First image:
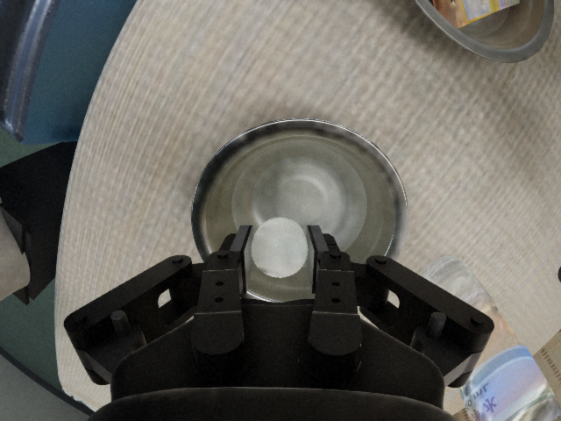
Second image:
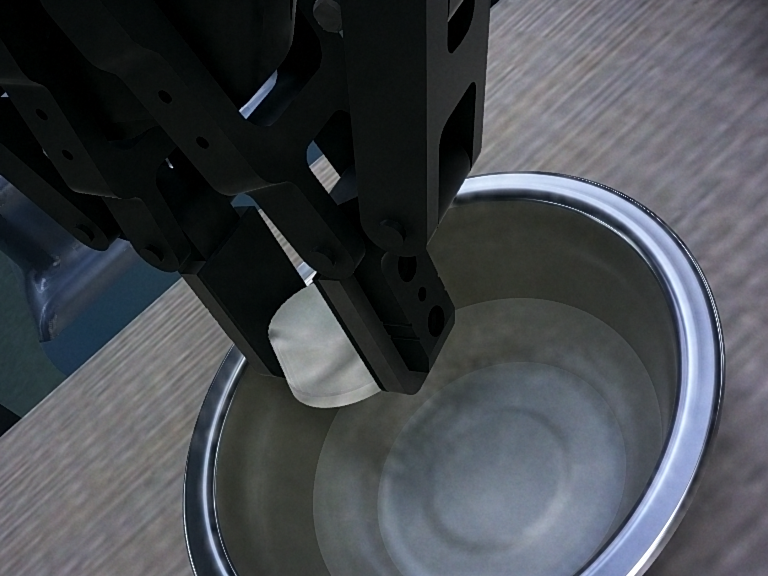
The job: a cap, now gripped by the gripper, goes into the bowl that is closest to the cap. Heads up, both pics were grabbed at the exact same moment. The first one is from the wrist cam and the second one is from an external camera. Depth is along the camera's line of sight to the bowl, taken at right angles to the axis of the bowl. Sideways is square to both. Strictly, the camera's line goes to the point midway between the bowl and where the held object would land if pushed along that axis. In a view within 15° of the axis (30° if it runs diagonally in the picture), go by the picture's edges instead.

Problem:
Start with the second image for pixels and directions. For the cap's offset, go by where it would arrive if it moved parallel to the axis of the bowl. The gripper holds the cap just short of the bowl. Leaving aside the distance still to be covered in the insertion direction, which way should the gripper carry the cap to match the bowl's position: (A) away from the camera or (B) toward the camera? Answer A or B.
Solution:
B
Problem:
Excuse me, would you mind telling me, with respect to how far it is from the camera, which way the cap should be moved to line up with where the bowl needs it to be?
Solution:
Nearer the camera
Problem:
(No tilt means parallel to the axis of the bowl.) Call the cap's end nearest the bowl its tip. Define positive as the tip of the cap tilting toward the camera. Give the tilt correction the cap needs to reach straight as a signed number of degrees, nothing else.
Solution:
-9.2
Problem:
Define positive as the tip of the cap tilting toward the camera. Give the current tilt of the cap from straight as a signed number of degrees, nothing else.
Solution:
9.2
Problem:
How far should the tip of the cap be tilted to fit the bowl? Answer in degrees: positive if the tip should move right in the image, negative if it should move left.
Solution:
+16.0°
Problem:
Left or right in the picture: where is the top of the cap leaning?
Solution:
Right
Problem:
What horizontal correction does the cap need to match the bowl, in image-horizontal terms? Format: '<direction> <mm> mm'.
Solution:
right 7.4 mm
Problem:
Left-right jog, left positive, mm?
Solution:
-7.4 mm
